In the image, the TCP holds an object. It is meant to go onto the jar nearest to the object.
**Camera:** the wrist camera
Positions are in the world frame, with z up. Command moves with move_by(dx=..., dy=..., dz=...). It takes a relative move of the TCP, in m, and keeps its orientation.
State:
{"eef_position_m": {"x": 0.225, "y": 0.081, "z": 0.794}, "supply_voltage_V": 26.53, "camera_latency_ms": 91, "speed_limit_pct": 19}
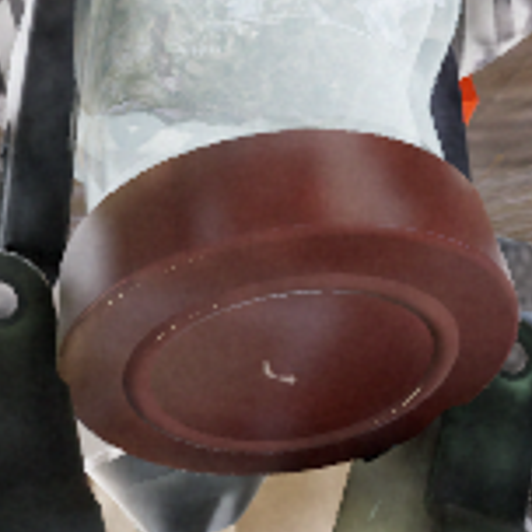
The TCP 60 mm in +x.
move_by(dx=0.060, dy=0.000, dz=0.000)

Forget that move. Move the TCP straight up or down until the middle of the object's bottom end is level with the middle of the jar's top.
move_by(dx=0.000, dy=0.000, dz=-0.006)
